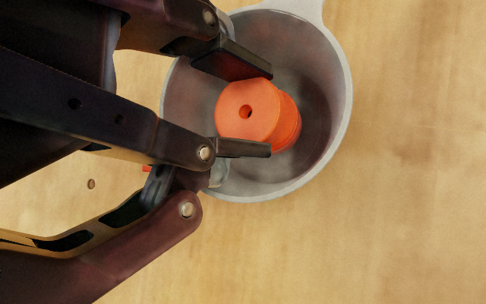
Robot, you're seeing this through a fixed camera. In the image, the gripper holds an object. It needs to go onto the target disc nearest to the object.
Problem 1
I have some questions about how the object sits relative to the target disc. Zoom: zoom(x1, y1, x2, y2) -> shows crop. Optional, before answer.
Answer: zoom(180, 40, 340, 200)
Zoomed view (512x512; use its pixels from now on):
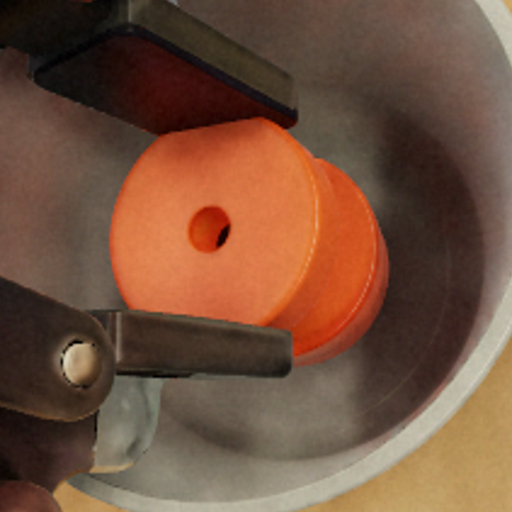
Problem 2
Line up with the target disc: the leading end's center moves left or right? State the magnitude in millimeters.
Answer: right, 4.1 mm
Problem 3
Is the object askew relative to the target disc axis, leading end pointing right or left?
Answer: right
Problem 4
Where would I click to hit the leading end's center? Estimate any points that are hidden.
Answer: [233, 241]
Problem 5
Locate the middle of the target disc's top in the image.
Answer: [270, 253]
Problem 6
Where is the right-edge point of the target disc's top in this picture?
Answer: [379, 243]
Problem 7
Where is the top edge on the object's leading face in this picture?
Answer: [232, 132]
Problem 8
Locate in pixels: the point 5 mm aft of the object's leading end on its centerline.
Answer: [220, 234]
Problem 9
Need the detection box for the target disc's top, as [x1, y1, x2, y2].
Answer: [172, 150, 379, 358]
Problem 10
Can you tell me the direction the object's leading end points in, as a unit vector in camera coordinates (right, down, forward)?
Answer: [0.48, 0.08, 0.88]
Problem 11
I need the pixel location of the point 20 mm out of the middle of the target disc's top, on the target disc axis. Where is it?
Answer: [238, 222]
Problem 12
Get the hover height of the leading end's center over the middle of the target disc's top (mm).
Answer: 9.2 mm
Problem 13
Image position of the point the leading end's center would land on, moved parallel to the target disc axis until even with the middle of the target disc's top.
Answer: [248, 253]
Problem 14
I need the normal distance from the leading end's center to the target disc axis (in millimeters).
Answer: 4.1 mm
